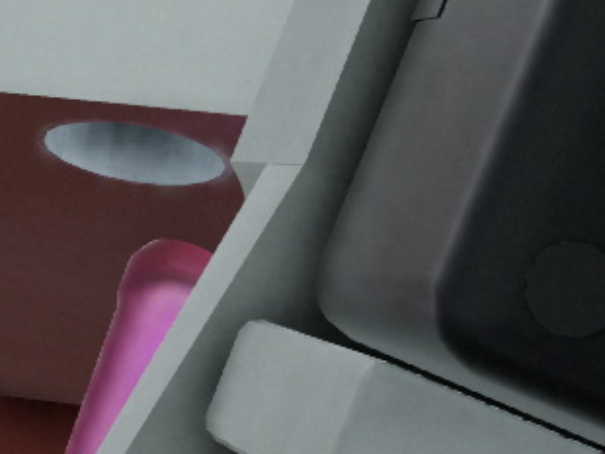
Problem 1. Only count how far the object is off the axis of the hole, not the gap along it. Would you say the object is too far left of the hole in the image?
No
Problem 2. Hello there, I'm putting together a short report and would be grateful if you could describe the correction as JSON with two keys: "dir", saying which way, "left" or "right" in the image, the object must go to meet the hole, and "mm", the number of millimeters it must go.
{"dir": "left", "mm": 5}
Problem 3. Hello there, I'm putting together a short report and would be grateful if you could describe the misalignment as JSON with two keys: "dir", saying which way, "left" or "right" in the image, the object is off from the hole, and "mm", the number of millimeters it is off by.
{"dir": "right", "mm": 5}
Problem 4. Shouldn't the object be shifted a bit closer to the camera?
Yes
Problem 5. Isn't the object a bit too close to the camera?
No
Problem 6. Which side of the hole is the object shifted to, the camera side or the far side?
The far side, 2 mm.
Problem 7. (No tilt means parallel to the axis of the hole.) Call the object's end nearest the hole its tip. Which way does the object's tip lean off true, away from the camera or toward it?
Away
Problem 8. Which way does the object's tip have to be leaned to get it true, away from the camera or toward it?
Toward
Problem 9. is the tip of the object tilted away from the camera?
yes
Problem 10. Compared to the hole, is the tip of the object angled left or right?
Right.
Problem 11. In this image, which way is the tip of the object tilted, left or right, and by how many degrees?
Right, 10 degrees
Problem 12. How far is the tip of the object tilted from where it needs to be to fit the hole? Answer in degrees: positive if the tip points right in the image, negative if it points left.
+10°
